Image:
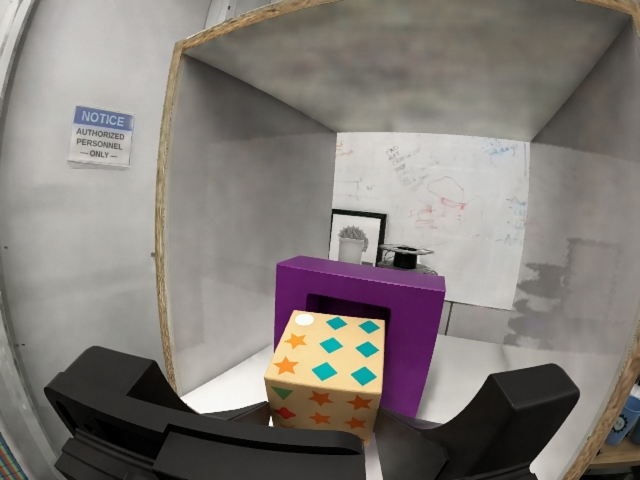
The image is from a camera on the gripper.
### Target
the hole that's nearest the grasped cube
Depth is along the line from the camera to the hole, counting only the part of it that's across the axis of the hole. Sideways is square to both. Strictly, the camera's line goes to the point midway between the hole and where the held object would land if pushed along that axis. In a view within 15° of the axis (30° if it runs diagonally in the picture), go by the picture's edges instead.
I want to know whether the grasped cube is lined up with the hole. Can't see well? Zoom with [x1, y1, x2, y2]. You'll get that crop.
[240, 250, 470, 480]
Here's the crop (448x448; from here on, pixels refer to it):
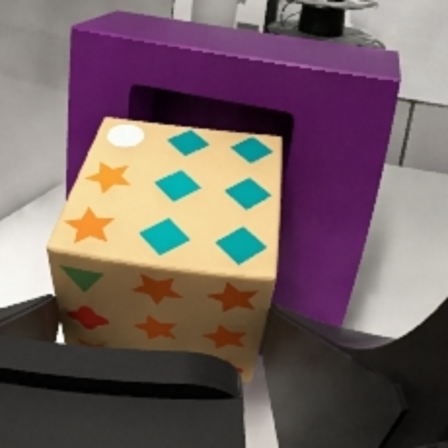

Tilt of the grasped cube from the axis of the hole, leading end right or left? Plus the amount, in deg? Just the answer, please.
left, 18°

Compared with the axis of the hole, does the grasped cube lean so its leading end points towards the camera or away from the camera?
towards

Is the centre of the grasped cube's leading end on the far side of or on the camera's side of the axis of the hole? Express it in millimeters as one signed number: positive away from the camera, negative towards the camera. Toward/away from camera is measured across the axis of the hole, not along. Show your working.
Leading end at (189, 189), hole at (201, 175)
Gap along the axis ≈ 13.3 mm
Pushed straight in, it lands at (201, 174)
Its miss has a component of 1.0 px towards the camera
Scale that way ≈ 2.35 px/mm
Offset = 1.0 / 2.35 = 0.4 mm
Answer: -0.4

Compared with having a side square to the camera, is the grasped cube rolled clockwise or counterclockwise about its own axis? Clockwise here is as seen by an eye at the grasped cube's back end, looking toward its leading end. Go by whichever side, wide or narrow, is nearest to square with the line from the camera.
counterclockwise

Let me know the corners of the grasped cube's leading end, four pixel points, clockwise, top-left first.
(105, 114), (282, 133), (261, 251), (111, 231)

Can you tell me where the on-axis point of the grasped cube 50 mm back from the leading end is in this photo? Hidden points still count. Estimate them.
(162, 305)

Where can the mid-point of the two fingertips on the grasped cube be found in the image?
(156, 313)

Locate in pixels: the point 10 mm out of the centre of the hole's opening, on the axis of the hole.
(192, 187)

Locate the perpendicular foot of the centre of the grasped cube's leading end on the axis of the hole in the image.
(189, 191)

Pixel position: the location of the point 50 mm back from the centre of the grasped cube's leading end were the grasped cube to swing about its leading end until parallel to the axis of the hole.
(128, 264)

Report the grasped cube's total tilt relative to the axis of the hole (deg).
20°
